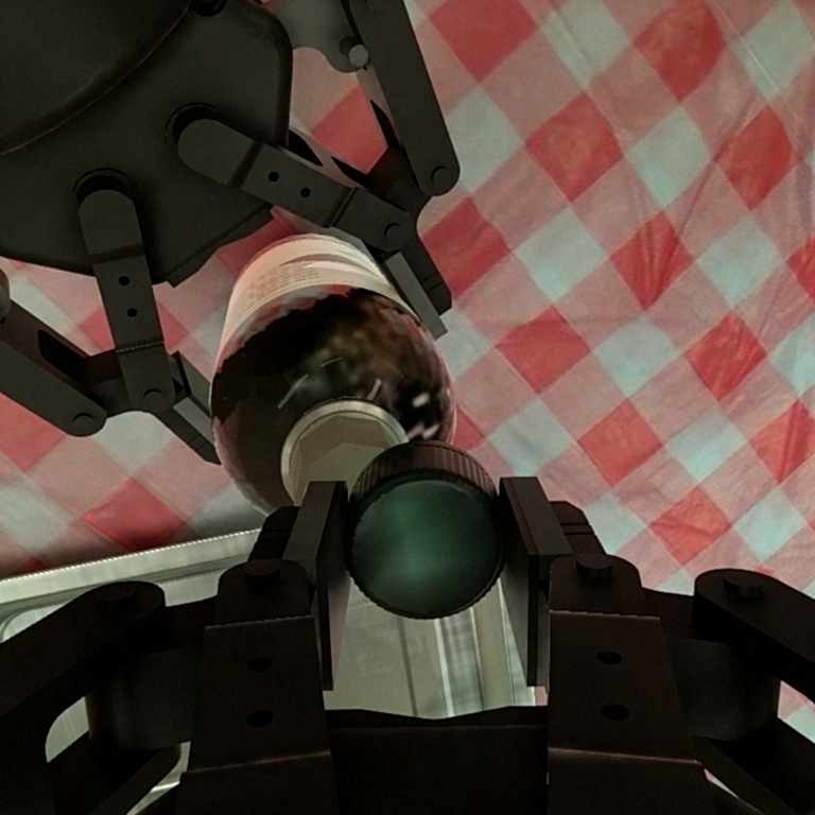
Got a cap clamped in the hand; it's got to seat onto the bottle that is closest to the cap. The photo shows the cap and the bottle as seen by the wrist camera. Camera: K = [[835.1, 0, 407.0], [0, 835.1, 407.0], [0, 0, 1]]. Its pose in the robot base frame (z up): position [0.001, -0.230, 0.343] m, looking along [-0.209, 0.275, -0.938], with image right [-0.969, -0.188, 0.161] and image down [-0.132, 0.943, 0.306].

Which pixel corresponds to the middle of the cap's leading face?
x=424, y=511
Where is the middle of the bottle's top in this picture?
x=354, y=491
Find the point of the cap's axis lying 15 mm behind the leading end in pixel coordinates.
x=425, y=544
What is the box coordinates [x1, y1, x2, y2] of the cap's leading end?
[348, 439, 499, 579]
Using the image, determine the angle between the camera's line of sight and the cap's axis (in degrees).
23°
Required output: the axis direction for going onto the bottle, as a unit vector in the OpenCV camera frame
[-0.16, -0.31, 0.94]
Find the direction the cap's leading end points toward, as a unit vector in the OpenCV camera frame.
[0.00, -0.27, 0.96]
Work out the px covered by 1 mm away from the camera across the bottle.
4.5
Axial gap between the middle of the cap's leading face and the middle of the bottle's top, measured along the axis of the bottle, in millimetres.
8.3 mm
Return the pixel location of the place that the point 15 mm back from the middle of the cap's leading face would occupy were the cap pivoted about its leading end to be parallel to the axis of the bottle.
x=439, y=547
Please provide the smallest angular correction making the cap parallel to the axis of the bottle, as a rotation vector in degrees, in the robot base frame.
[-1, -10, 0]
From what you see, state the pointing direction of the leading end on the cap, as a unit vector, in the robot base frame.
[-0.17, 0.01, -0.99]
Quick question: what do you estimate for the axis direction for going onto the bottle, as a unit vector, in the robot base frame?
[0.00, 0.00, -1.00]
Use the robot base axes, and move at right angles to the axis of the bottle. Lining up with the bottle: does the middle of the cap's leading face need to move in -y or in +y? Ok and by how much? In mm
+y, 0.9 mm
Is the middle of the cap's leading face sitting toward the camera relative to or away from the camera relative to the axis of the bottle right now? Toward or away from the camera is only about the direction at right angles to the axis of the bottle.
away
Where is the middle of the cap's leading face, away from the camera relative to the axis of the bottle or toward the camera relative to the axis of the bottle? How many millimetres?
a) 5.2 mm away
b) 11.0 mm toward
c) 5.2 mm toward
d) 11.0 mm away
a
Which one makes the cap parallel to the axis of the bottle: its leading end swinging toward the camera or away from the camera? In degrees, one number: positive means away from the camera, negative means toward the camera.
-5
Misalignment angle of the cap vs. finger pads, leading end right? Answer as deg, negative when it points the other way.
0
